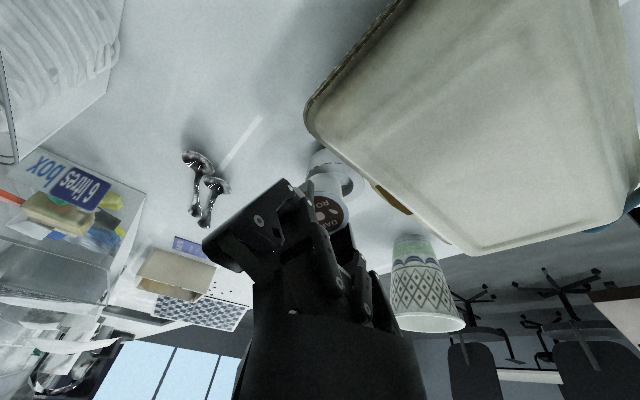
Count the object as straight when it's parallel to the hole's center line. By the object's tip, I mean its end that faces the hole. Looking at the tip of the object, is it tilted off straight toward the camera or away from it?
Away
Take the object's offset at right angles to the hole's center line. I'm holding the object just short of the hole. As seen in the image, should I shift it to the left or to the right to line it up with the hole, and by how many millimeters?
To the right, 11.1 mm
